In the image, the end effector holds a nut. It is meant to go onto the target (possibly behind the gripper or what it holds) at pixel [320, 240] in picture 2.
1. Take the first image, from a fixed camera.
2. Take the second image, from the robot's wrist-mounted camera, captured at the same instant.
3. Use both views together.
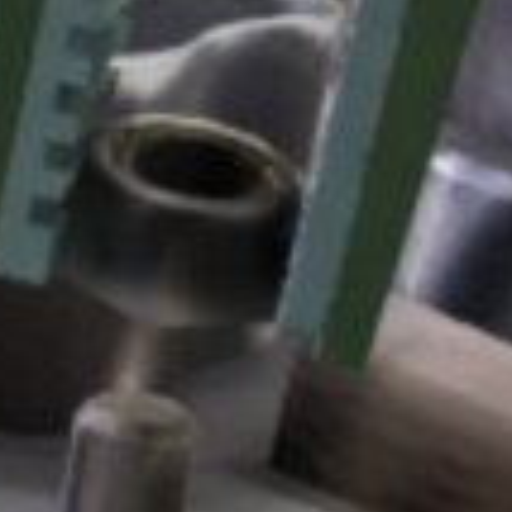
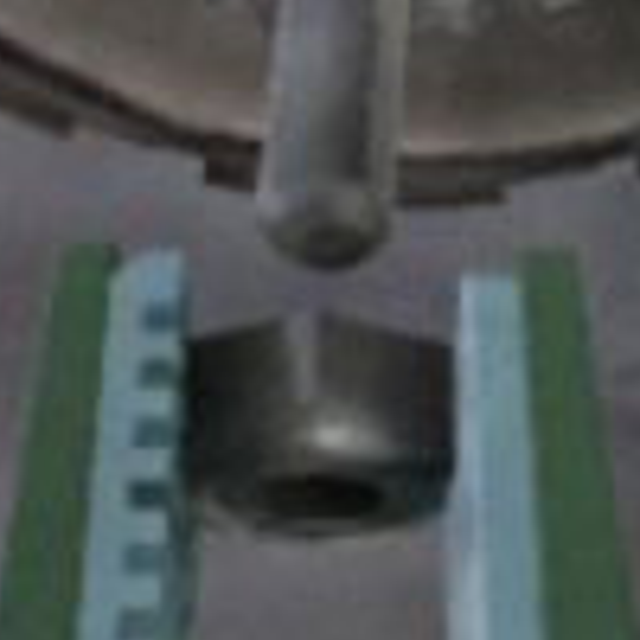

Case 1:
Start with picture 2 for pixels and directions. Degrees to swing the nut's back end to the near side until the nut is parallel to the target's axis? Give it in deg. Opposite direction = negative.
11

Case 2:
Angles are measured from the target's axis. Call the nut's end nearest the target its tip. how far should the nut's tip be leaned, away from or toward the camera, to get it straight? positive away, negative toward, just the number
+11°

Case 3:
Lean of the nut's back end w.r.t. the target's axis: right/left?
Right

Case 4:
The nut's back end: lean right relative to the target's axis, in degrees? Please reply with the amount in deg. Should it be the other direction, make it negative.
4

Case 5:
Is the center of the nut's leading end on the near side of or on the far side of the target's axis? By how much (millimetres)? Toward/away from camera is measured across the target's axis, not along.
0.5 mm to the near side

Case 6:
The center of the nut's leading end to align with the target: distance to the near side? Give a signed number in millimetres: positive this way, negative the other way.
-0.5
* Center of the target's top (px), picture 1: [139, 407]
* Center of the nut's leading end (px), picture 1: [170, 265]
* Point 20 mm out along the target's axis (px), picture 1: [181, 150]
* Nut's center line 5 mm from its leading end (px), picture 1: [183, 206]
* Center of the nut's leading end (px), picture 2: [315, 376]
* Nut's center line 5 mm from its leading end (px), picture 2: [314, 452]
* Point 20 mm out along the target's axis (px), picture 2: [295, 502]
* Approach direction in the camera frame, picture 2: [0.05, -0.86, 0.51]
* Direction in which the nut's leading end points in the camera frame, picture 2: [-0.01, -0.94, 0.33]
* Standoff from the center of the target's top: 11.2 mm
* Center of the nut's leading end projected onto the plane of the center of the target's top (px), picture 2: [329, 236]
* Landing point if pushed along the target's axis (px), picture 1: [147, 406]
